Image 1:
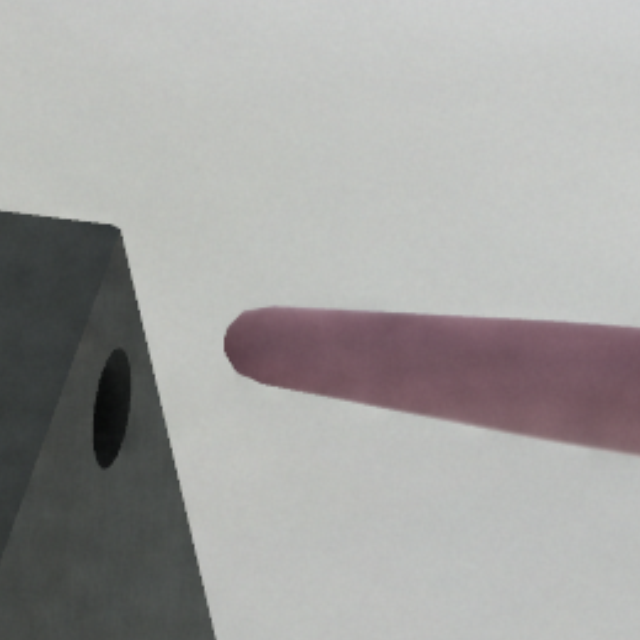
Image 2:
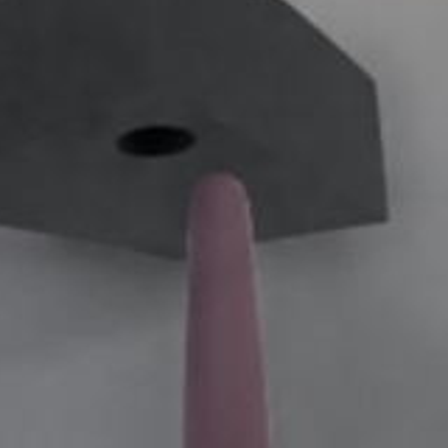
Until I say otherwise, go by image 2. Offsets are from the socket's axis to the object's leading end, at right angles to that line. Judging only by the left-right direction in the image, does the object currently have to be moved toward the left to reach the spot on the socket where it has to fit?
Yes
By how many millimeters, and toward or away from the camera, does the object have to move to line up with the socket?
4.3 mm away from the camera.
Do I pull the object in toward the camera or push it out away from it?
Push it out away from the camera, 4.3 mm.
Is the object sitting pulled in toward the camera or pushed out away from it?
Pulled in toward the camera, 4.3 mm.
